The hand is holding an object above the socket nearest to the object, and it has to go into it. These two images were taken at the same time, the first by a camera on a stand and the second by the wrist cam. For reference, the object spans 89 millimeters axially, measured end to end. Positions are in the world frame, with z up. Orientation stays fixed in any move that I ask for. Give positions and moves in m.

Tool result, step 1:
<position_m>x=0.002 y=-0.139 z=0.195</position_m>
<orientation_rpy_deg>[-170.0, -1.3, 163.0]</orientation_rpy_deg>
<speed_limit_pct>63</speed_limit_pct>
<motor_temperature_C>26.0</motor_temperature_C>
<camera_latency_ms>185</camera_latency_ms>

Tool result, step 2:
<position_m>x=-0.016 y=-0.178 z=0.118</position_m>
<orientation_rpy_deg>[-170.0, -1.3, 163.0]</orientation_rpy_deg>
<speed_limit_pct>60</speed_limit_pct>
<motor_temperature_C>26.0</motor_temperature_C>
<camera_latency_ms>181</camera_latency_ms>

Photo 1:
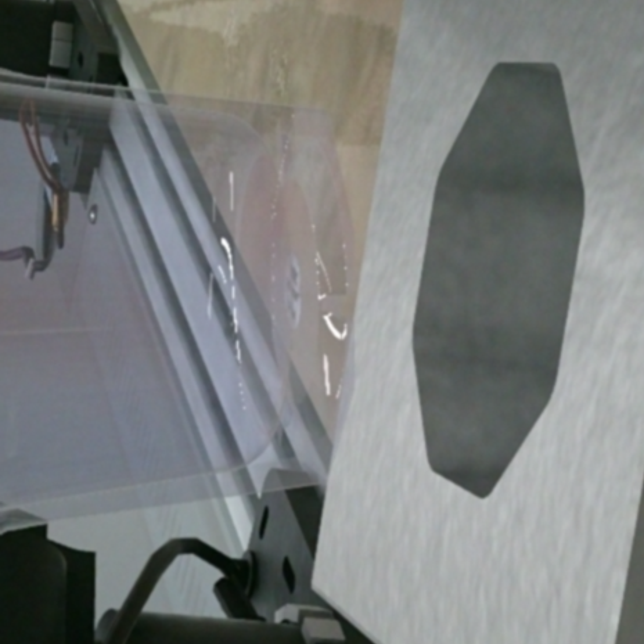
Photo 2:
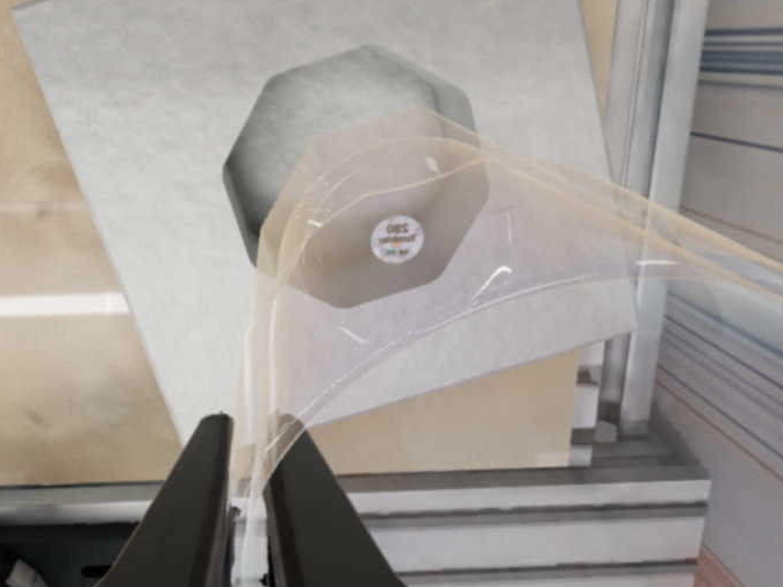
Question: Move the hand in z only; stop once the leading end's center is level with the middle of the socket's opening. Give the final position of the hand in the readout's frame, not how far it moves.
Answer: x=-0.016 y=-0.178 z=0.087

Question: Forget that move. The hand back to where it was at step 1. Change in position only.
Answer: x=0.018 y=0.039 z=0.077
